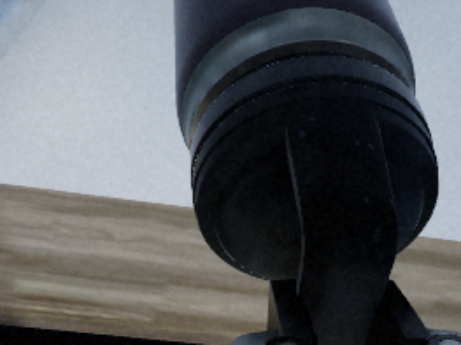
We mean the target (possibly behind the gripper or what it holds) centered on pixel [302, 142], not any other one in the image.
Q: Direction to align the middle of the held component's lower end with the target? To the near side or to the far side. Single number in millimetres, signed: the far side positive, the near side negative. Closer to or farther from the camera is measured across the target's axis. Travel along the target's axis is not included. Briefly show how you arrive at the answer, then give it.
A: Leading end at (304, 142), target at (302, 142)
Gap along the axis ≈ 1.6 mm
Pushed straight in, it lands at (304, 139)
Its miss has a component of 2.2 px to the near side
Scale that way ≈ 2.23 px/mm
Offset = 2.2 / 2.23 = 1.0 mm
Answer: 1.0
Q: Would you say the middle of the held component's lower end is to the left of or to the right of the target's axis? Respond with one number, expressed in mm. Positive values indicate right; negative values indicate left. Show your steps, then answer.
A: Leading end at (304, 142), target at (302, 142)
Gap along the axis ≈ 1.6 mm
Pushed straight in, it lands at (304, 139)
Its miss has a component of 2.0 px right
Scale that way ≈ 2.96 px/mm
Offset = 2.0 / 2.96 = 0.7 mm
Answer: 0.7
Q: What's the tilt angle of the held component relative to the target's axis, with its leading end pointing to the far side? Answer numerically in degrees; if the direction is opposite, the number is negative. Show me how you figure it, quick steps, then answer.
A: Leading end at (304, 142)
50 mm back along its center line: (323, 255)
If it were straight, that would be at (328, 256)
The difference has a component of 1.4 px to the near side
At about 2.13 px/mm, that's 1.4 / 2.13 = 0.7 mm
Its back end leans asin(0.7 / 50) = 1° that way, so its leading end points to the far side
Answer: 1
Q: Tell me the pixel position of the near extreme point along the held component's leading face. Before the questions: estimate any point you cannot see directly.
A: (286, 54)
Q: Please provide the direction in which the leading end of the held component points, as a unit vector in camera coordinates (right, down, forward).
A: [-0.04, -0.78, 0.63]
